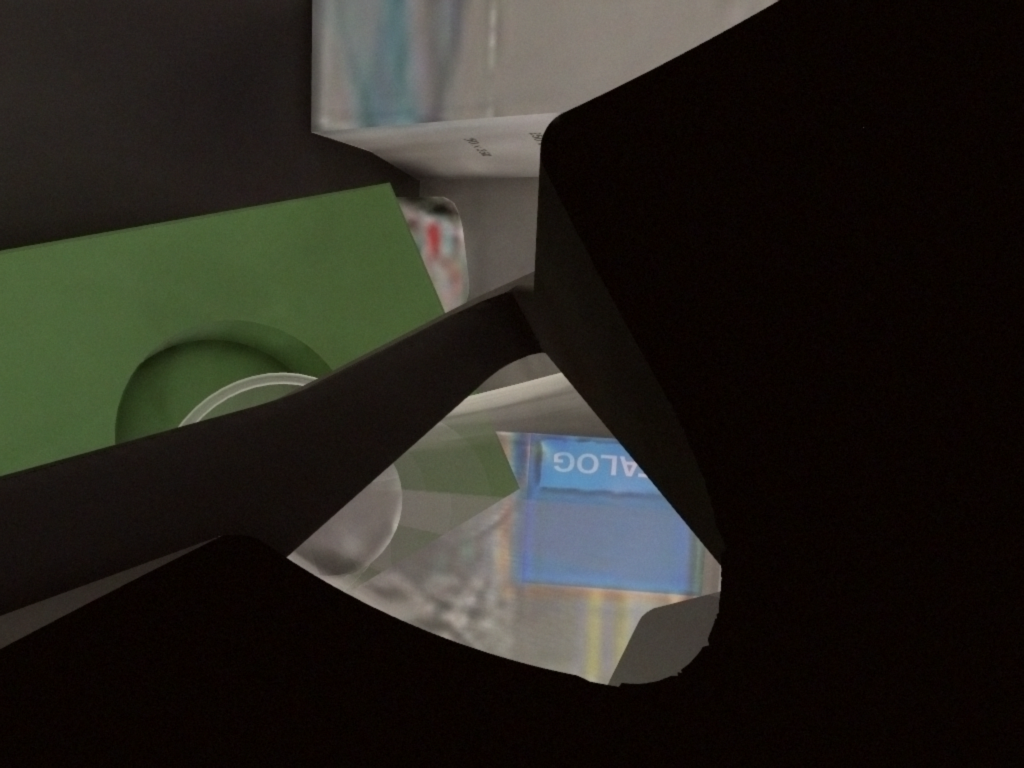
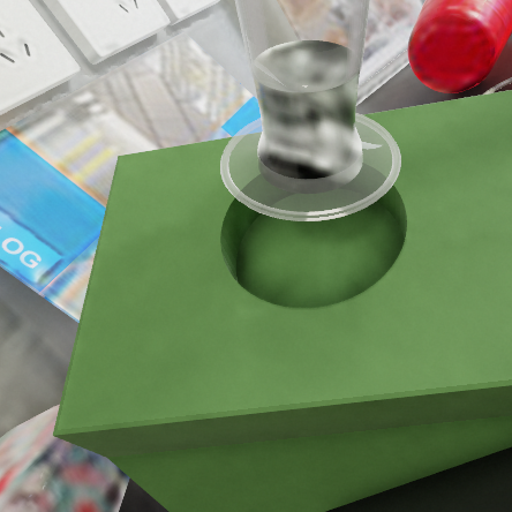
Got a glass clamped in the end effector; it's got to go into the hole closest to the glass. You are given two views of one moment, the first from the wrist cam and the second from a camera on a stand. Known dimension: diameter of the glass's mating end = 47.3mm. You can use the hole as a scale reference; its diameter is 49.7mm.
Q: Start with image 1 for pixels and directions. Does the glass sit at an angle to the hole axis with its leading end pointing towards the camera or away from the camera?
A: away

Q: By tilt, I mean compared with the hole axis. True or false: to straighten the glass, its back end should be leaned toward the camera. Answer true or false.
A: false

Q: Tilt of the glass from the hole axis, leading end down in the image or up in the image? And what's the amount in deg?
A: 8 deg up

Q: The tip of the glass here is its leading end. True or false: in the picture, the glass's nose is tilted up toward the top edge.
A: True
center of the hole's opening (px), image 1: (248, 435)
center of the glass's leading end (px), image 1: (283, 493)
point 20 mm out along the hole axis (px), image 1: (286, 416)
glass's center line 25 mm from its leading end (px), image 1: (332, 502)
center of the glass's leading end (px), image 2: (310, 159)
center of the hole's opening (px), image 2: (311, 223)
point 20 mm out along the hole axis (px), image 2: (298, 172)
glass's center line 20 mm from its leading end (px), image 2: (307, 91)
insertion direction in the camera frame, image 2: [0.16, 0.57, 0.81]
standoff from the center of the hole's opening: 10 mm
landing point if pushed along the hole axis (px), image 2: (315, 184)
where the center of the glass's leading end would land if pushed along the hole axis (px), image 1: (265, 499)
